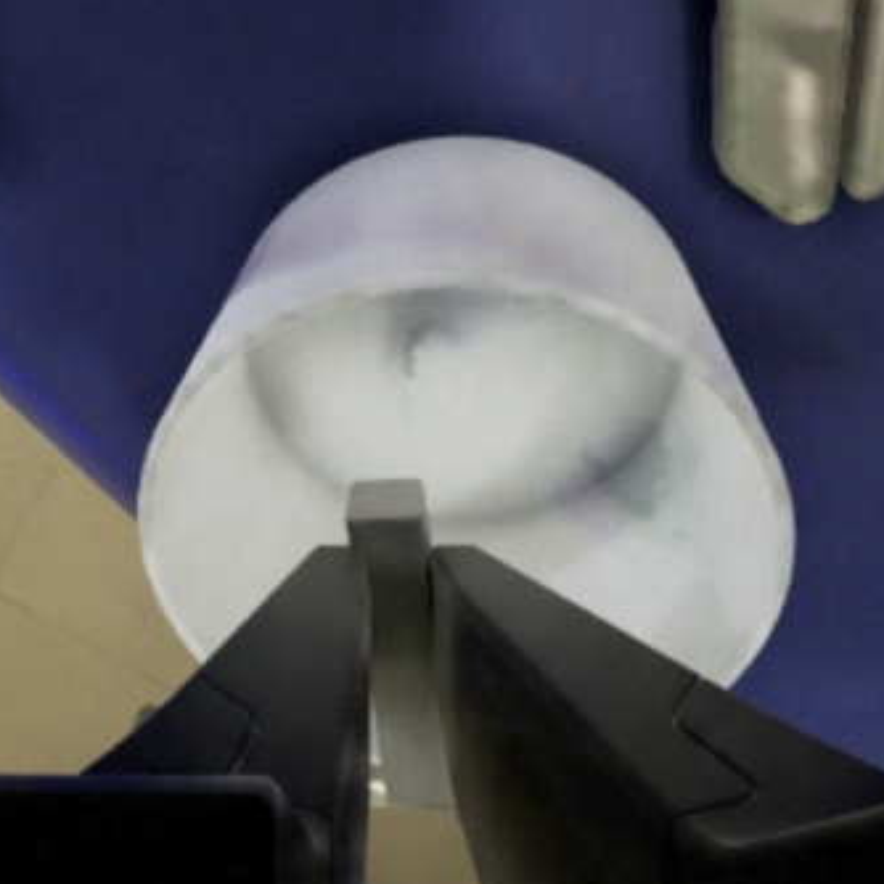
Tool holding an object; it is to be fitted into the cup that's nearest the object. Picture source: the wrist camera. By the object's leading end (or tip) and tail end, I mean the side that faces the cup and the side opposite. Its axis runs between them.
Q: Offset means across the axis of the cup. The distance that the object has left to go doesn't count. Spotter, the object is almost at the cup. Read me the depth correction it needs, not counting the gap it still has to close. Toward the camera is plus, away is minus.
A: +1.0 mm
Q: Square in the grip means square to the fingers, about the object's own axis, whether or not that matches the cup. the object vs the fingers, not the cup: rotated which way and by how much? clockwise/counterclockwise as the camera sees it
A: counterclockwise, 8°
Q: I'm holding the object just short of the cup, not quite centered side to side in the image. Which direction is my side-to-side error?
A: Leftward.
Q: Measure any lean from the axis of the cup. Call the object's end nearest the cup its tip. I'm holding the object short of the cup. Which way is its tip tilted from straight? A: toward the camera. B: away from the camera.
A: B
